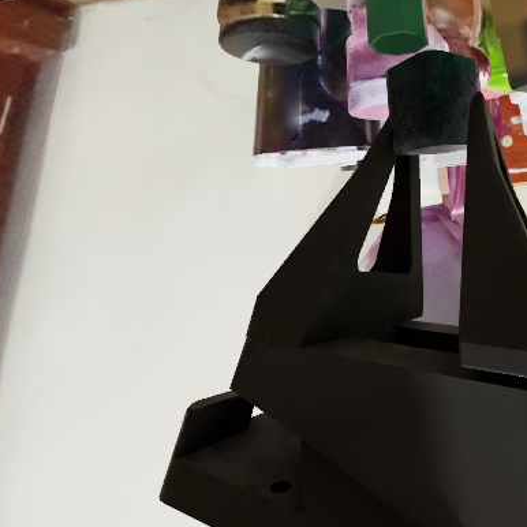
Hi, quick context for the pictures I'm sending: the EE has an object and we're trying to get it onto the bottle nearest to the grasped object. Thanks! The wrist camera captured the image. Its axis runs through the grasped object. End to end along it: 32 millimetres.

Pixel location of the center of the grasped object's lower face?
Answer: (431, 68)
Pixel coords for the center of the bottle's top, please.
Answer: (399, 44)
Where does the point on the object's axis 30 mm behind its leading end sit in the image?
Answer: (438, 144)
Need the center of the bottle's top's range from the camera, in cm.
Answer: 12.4 cm
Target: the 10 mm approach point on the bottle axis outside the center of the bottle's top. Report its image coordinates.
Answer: (401, 68)
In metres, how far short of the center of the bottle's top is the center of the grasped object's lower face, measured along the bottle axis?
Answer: 0.009 m
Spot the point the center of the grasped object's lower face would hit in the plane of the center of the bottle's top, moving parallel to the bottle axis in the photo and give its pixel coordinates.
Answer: (428, 46)
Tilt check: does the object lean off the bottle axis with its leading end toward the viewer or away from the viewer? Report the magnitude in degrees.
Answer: Away, 1 degree
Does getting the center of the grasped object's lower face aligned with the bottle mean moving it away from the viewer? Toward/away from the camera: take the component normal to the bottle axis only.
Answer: No
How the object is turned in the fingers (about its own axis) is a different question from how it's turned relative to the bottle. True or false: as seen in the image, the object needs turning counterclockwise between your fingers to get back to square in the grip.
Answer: False
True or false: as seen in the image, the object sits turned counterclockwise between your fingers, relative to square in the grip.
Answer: True
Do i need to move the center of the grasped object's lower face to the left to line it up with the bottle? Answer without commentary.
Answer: Yes
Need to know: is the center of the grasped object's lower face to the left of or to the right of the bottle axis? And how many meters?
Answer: Right, 0.012 m
